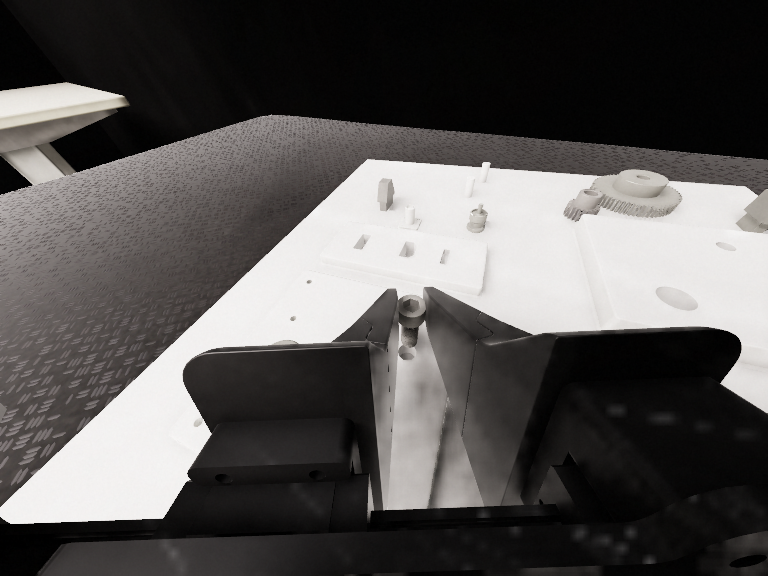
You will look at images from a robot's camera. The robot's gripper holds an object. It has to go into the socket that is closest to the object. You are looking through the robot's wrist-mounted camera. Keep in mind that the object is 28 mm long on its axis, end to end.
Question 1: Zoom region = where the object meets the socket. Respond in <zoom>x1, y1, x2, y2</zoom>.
<zoom>360, 290, 460, 390</zoom>
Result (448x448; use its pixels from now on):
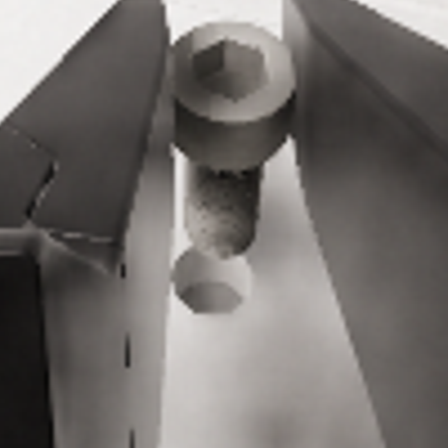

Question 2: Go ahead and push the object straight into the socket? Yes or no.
No. Shift the object 0.0008 m to the left and 0.0041 m toward the viewer. Then push it straight in.

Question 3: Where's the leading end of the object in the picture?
(219, 226)

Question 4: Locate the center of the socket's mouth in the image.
(211, 277)

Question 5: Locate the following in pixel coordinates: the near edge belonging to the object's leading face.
(219, 259)

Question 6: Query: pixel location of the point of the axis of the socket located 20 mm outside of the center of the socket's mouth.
(213, 179)

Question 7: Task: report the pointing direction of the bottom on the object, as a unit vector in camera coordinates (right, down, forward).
[0.04, 0.69, 0.72]

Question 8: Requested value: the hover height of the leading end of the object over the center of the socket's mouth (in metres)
0.0041

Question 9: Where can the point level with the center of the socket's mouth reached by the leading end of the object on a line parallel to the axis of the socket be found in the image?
(219, 245)
